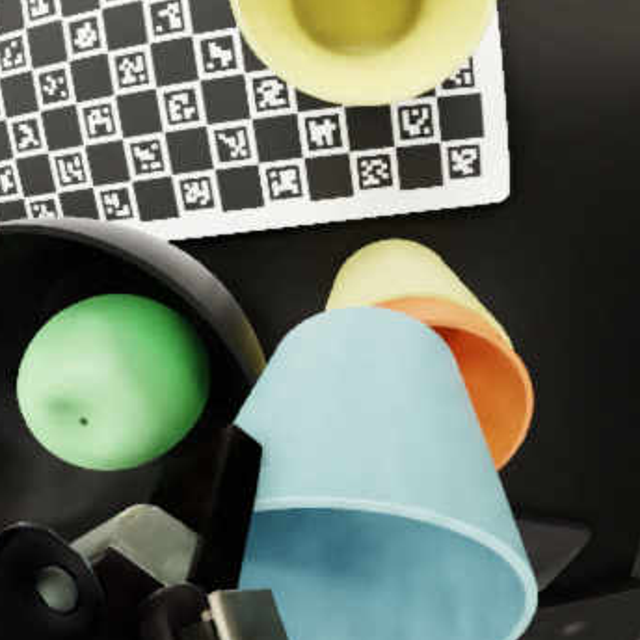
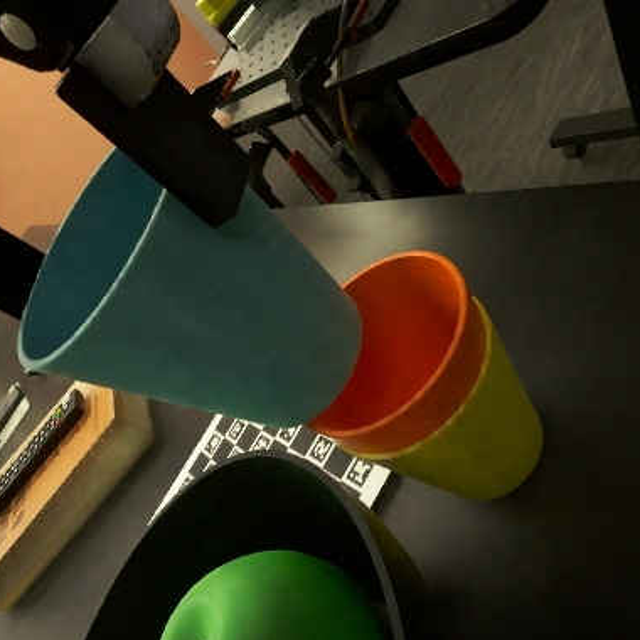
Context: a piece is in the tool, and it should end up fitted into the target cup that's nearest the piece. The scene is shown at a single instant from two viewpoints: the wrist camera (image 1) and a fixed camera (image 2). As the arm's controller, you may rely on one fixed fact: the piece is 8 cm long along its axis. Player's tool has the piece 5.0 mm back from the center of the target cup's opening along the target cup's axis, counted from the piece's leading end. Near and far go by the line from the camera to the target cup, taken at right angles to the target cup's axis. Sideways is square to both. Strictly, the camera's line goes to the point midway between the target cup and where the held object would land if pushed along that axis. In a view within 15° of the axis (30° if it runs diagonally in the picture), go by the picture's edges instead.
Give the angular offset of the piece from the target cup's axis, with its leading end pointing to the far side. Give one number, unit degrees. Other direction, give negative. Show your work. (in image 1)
Leading end at (364, 384)
50 mm back along its center line: (352, 510)
If it were straight, that would be at (371, 501)
The difference has a component of 7.7 px to the far side
At about 2.88 px/mm, that's 7.7 / 2.88 = 2.7 mm
Its back end leans asin(2.7 / 50) = 3° that way, so its leading end points to the near side
Answer: -3
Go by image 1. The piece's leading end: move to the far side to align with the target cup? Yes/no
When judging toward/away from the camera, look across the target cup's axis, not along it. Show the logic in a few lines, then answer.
Image 1: leading end at (364, 384), target cup at (419, 422)
Image 2: leading end at (305, 358), target cup at (369, 338)
Let g be the gap along the axis, d the offset away from image 1's camera, and s the offset to the right in image 1
s ≈ -15.6 mm
In image 1 it looks -14.6 mm out along the axis: 0.62 g + 0.78 d + 0.05 s = -14.6
In image 2 it looks 13.2 mm out along the axis: 0.8 g - 0.57 d + 0.2 s = 13.2
Solving: g = 5.0 mm, d = -21.7 mm
Answer: Yes
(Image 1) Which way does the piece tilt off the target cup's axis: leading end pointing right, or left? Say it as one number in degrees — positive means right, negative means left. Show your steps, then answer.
Leading end at (364, 384)
50 mm back along its center line: (352, 510)
If it were straight, that would be at (371, 501)
The difference has a component of 20.9 px left
At about 4.28 px/mm, that's 20.9 / 4.28 = 4.9 mm
Its back end leans asin(4.9 / 50) = 6° that way, so its leading end points right
Answer: +6
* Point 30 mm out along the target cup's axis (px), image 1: (431, 484)
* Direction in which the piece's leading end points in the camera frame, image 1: [0.10, -0.37, 0.93]
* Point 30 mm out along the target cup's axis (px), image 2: (313, 288)
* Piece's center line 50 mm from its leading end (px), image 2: (192, 291)
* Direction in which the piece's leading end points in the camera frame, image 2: [0.60, 0.34, 0.72]
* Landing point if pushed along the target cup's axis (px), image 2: (314, 364)
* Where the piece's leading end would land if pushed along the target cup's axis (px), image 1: (363, 376)
